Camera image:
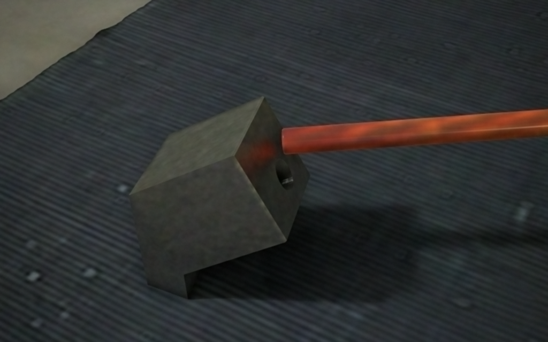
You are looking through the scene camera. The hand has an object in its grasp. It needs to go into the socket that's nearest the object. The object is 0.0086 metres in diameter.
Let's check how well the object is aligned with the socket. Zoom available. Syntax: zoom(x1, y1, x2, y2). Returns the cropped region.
zoom(210, 90, 350, 230)
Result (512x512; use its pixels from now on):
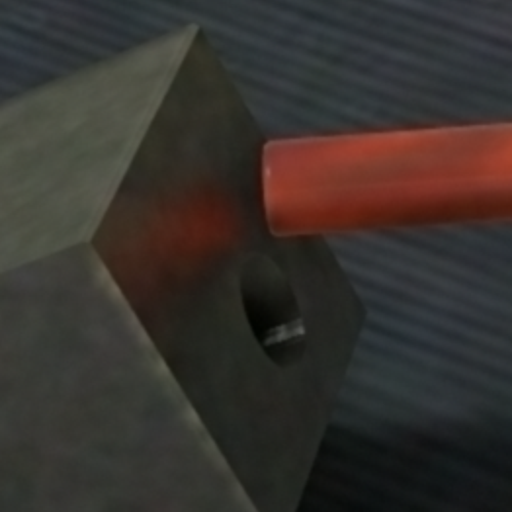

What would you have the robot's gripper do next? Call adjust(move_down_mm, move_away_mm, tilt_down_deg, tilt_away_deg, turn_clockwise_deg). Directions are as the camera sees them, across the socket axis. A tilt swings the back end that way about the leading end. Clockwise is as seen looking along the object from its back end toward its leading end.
adjust(10.4, 0.1, -16, -18, 0)

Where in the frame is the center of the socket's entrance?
(272, 310)

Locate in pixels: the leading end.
(268, 188)

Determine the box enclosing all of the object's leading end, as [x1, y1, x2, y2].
[262, 141, 275, 236]

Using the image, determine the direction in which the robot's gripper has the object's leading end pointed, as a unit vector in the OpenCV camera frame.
[-0.99, 0.07, 0.13]

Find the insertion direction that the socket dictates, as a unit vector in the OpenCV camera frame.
[-0.85, 0.31, 0.43]

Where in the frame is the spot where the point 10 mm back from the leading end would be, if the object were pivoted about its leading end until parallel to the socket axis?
(364, 152)

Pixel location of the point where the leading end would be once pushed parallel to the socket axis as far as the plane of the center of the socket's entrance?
(232, 202)
